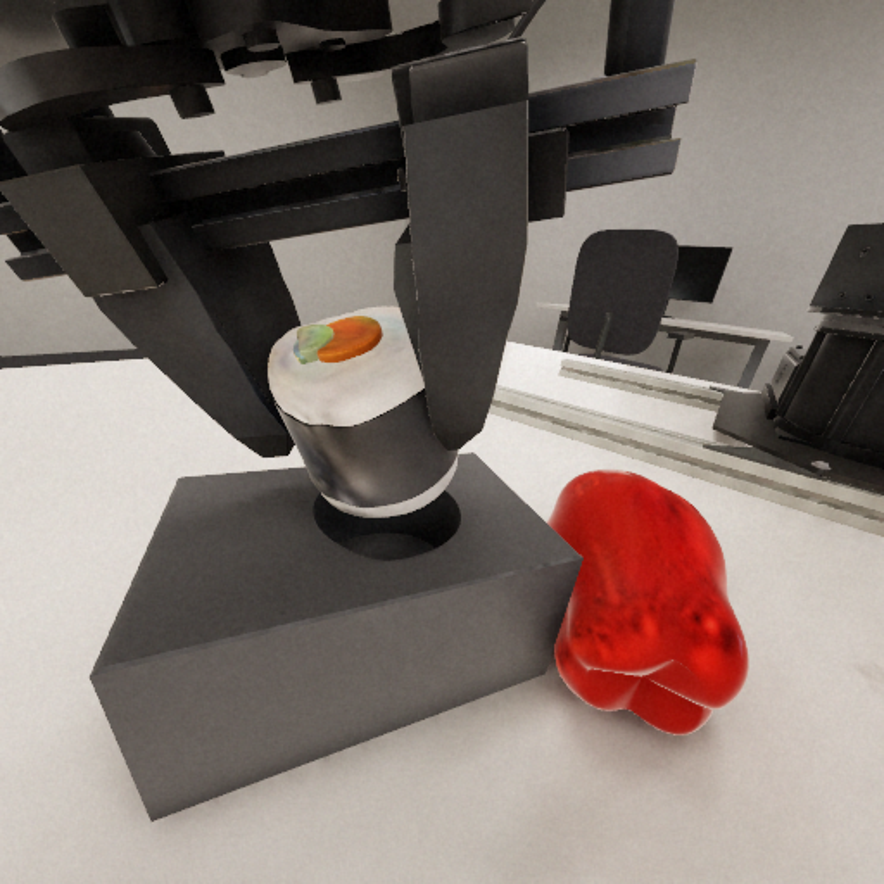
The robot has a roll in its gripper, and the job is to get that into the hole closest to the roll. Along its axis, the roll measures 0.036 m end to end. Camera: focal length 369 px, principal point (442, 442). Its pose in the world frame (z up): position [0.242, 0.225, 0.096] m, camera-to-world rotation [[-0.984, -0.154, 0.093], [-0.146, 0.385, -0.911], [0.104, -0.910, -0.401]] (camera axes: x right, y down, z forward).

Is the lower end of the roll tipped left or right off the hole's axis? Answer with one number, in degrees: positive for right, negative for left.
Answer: 16
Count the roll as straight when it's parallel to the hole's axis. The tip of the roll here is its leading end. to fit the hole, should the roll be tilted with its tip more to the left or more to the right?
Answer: left
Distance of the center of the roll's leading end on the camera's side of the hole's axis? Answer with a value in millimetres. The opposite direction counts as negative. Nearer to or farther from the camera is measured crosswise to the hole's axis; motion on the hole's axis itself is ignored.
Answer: 0.5
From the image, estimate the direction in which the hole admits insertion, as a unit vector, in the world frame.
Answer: [0.00, 0.00, -1.00]
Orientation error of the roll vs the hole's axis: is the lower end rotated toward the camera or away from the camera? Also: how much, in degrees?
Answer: away, 16°
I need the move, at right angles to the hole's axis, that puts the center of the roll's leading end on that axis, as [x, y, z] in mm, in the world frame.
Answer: [0.0, -0.5, 0.0]
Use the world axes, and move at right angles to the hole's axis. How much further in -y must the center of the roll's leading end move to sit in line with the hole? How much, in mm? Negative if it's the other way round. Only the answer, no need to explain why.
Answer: 0.5
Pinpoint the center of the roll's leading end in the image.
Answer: (388, 466)
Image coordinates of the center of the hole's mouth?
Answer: (386, 507)
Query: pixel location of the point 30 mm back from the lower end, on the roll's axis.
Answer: (349, 355)
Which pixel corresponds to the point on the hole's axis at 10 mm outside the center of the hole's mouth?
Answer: (388, 473)
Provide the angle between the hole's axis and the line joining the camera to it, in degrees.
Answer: 56°
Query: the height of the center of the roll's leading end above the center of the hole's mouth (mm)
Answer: 12.3 mm
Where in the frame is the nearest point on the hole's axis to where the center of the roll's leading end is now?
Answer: (389, 465)
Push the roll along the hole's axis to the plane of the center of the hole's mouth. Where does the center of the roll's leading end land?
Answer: (386, 509)
